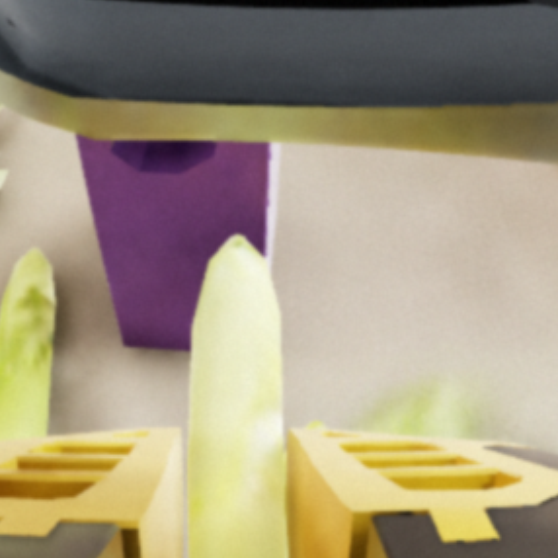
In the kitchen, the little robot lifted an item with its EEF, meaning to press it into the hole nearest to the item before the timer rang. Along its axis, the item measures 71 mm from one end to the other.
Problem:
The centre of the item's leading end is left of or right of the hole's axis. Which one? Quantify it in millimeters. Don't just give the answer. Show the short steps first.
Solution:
Leading end at [237, 237], hole at [163, 138]
Gap along the axis ≈ 7.1 mm
Pushed straight in, it lands at [241, 205]
Its miss has a component of 90.4 px right
Scale that way ≈ 6.25 px/mm
Offset = 90.4 / 6.25 = 14.5 mm
=> right, 14.5 mm
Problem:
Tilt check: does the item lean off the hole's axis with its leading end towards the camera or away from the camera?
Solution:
towards
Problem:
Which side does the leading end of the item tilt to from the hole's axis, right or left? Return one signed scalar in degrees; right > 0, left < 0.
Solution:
-7
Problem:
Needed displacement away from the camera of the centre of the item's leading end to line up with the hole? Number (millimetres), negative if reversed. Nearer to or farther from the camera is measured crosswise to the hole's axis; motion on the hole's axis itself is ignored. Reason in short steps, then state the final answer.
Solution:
Leading end at [237, 237], hole at [163, 138]
Gap along the axis ≈ 7.1 mm
Pushed straight in, it lands at [241, 205]
Its miss has a component of 51.4 px away from the camera
Scale that way ≈ 4.53 px/mm
Offset = 51.4 / 4.53 = 11.3 mm
=> -11.3
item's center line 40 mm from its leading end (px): [234, 489]
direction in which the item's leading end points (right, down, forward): [-0.03, -0.95, 0.30]
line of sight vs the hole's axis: 42 deg
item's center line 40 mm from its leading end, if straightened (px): [208, 468]
